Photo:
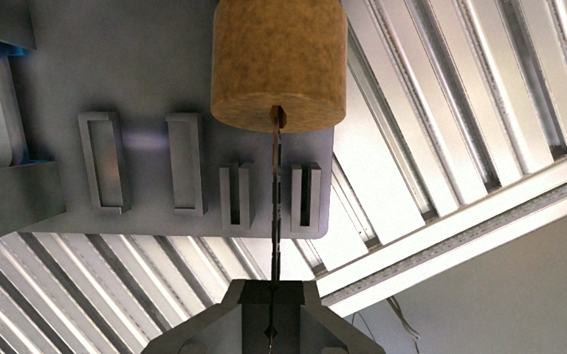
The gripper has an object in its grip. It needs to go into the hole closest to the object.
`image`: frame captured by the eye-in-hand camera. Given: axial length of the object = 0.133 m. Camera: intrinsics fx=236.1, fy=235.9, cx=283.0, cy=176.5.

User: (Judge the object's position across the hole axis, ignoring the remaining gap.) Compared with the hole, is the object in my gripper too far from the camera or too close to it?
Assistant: It's too far from the camera.

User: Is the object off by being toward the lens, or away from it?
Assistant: Away from the lens, 2.7 mm.

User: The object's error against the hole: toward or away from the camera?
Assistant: Away
